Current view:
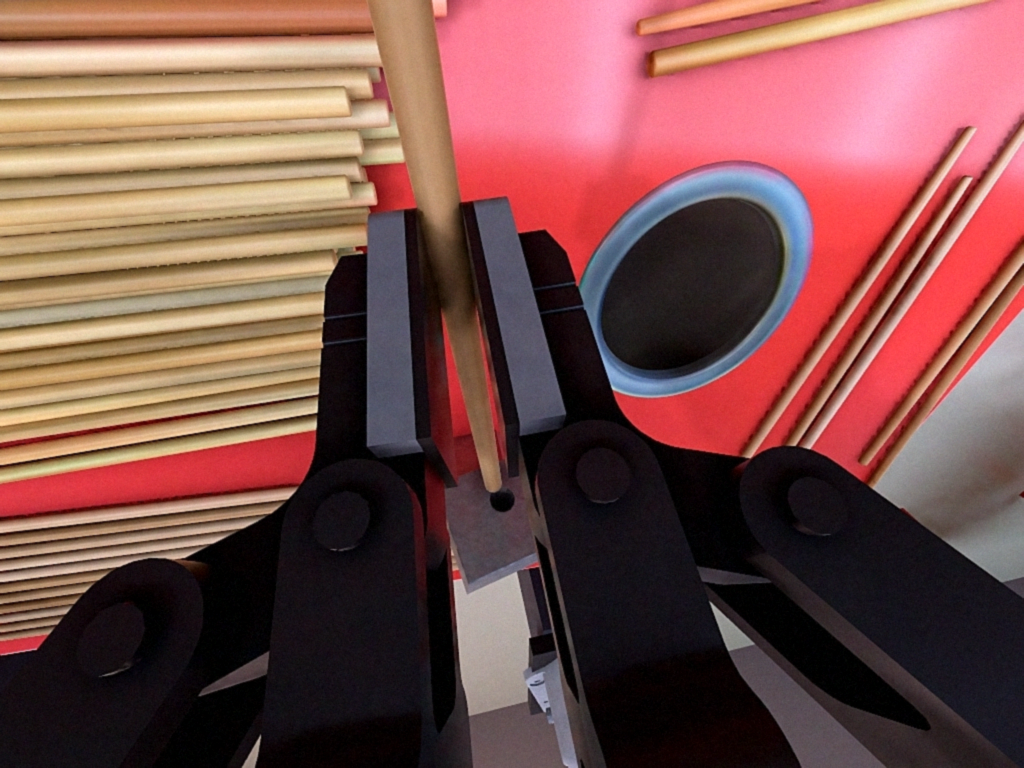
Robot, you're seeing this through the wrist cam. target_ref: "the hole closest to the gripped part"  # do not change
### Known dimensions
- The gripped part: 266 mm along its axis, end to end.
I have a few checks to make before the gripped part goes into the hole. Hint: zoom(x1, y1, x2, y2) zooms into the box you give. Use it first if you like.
zoom(440, 430, 540, 530)
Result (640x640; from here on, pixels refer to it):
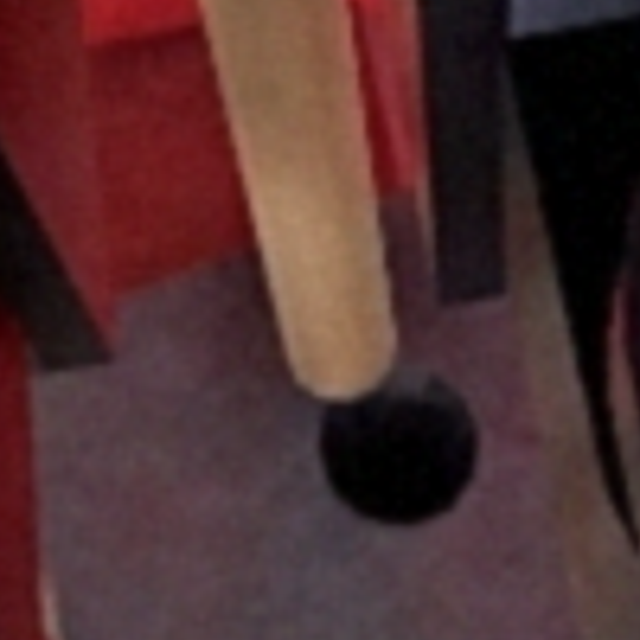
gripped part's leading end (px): (341, 348)
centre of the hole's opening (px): (398, 443)
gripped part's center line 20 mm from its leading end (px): (318, 231)
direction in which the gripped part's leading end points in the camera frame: [0.03, 0.53, 0.85]
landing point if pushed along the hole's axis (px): (339, 359)
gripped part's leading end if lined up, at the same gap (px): (401, 433)
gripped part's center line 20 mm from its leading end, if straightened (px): (366, 235)
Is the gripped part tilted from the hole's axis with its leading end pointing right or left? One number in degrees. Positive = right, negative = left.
+8
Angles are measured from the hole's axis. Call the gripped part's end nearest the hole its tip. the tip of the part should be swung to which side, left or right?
left
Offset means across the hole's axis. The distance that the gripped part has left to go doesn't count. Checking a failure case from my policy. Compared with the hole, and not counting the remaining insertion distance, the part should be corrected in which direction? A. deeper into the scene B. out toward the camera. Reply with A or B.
B
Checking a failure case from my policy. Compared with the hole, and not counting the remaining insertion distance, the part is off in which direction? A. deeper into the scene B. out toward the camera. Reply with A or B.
A
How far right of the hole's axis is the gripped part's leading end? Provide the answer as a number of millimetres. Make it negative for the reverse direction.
-5
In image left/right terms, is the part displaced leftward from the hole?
Yes
